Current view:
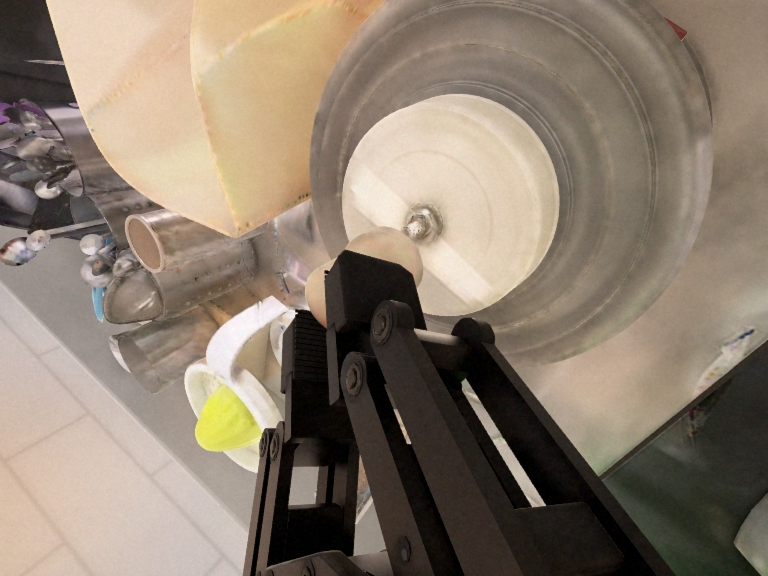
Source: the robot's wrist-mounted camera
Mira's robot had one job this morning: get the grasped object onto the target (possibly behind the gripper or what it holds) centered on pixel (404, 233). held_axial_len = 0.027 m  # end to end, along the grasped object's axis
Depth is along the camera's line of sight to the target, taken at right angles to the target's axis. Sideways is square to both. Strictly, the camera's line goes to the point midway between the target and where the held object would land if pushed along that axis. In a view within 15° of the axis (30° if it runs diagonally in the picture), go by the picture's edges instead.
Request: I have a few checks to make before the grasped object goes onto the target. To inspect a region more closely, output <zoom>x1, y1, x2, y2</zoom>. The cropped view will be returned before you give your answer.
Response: <zoom>340, 170, 500, 330</zoom>
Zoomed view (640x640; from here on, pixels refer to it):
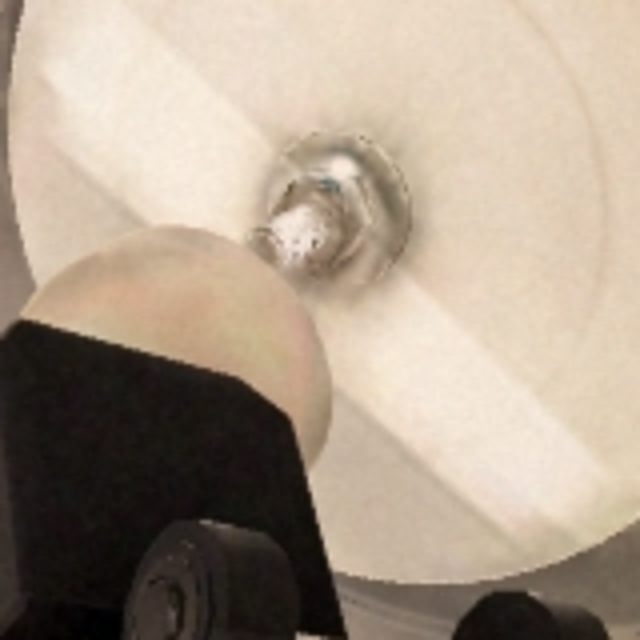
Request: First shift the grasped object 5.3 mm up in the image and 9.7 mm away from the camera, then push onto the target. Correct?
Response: Yes. It's already straight, so go ahead.
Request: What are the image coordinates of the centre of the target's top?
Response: [259, 255]
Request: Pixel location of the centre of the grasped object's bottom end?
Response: [196, 371]
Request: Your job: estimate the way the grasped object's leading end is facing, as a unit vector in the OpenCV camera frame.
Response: [0.50, -0.41, 0.76]
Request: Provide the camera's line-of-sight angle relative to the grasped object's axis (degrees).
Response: 37
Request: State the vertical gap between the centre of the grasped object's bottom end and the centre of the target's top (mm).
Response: 29.2
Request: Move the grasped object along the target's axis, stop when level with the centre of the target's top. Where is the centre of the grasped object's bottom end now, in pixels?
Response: [370, 258]
